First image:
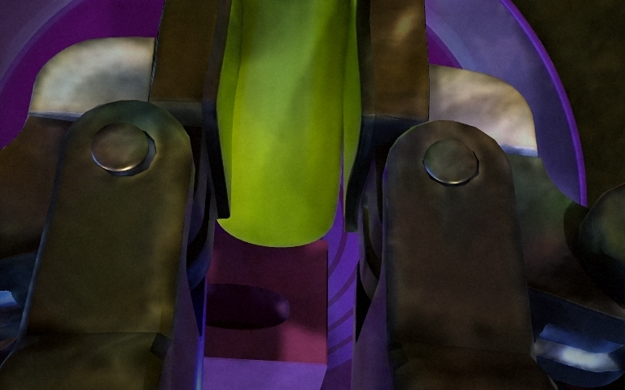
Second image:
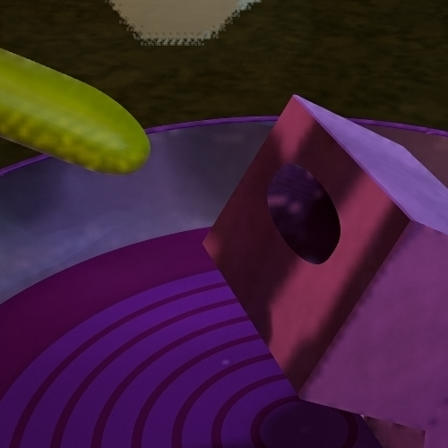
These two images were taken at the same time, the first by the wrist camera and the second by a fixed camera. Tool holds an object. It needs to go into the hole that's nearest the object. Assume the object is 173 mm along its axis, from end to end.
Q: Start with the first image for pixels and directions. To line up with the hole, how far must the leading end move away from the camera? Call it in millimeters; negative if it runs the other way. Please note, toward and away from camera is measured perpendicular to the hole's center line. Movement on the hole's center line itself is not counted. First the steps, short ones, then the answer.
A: The first image: leading end at (272, 239), hole at (234, 306)
The second image: leading end at (143, 146), hole at (302, 211)
Let g be the gap along the axis, d the offset away from the first image's camera, and s the offset to the right in the first image
s ≈ 7.2 mm
In the first image it looks 13.4 mm out along the axis: 0.45 g + 0.89 d - 0.04 s = 13.4
In the second image it looks 26.4 mm out along the axis: 0.83 g + 0.17 d + 0.54 s = 26.4
Solving: g = 26.7 mm, d = 1.9 mm
Answer: -1.9
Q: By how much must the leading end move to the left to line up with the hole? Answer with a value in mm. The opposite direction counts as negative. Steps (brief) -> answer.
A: Leading end at (272, 239), hole at (234, 306)
Gap along the axis ≈ 26.8 mm
Pushed straight in, it lands at (265, 300)
Its miss has a component of 31.3 px to the right
Scale that way ≈ 4.36 px/mm
Offset = 31.3 / 4.36 = 7.2 mm
Answer: 7.2
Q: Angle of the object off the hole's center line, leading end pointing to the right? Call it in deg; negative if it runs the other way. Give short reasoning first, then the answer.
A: Leading end at (272, 239)
50 mm back along its center line: (289, 61)
If it were straight, that would be at (293, 62)
The difference has a component of 3.2 px to the left
At about 6.79 px/mm, that's 3.2 / 6.79 = 0.5 mm
Its tail end leans asin(0.5 / 50) = 1° that way, so its leading end points to the right
Answer: 1
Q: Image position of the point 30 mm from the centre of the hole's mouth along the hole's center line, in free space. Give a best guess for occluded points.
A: (236, 237)
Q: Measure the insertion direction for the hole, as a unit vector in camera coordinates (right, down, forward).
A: [-0.10, 0.57, 0.81]
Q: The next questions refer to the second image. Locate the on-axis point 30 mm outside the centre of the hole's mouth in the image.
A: (145, 149)
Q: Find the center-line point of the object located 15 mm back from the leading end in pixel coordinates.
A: (54, 112)
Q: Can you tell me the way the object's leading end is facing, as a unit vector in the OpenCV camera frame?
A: [0.70, 0.32, 0.64]
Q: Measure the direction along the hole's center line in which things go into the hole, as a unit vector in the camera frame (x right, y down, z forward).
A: [0.70, 0.32, 0.63]
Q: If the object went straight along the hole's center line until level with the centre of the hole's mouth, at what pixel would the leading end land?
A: (279, 200)
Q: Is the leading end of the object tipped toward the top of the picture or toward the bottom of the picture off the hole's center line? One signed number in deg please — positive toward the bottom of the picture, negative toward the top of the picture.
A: 0
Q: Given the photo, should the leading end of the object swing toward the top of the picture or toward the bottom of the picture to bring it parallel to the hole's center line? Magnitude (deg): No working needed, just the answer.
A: 0 degrees
